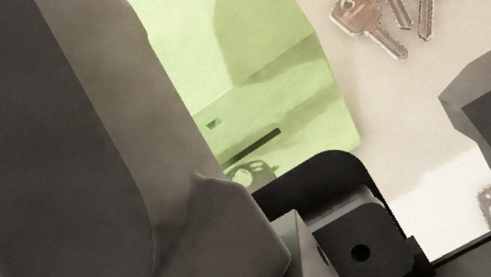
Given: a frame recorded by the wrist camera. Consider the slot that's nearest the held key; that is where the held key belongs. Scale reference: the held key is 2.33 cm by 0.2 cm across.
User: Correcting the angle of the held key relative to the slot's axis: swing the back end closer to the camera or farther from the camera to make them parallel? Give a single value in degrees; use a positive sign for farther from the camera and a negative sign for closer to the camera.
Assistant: 2

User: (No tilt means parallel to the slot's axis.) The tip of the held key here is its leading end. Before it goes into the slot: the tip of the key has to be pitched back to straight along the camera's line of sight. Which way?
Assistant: Toward the lens

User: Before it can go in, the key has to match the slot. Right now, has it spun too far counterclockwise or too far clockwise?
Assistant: clockwise

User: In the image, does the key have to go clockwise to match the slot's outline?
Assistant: No.

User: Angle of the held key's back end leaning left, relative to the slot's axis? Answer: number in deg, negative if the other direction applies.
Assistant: 2

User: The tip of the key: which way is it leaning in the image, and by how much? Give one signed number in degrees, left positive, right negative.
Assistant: -2°

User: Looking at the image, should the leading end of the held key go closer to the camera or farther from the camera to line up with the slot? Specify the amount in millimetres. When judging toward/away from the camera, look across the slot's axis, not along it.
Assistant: Farther, 5.0 mm

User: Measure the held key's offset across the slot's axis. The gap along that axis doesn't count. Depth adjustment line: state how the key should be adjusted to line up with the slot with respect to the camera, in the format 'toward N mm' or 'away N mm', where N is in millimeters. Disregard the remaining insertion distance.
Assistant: away 5.0 mm
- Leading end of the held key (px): [234, 167]
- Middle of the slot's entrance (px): [248, 150]
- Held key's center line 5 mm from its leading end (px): [240, 179]
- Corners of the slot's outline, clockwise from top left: [214, 168], [277, 127], [282, 132], [220, 172]
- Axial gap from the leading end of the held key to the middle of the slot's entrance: 5.0 mm
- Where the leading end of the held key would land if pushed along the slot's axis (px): [228, 155]
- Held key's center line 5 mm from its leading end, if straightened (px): [241, 178]
